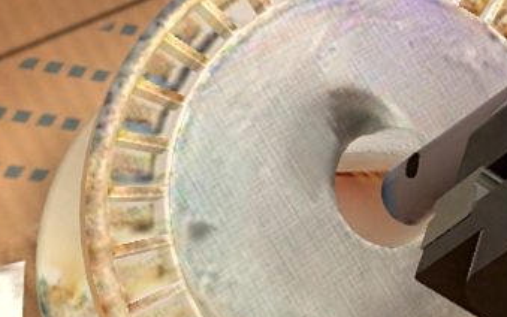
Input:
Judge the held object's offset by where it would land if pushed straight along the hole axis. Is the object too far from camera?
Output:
Yes
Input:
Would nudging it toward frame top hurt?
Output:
No
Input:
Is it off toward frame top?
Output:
No
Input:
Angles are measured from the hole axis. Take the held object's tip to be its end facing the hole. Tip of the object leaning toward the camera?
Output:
Yes
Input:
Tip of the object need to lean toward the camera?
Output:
No
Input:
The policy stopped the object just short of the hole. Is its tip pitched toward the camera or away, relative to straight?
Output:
Its tip is pitched toward the camera.
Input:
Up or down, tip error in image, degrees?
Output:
Down 5.4°
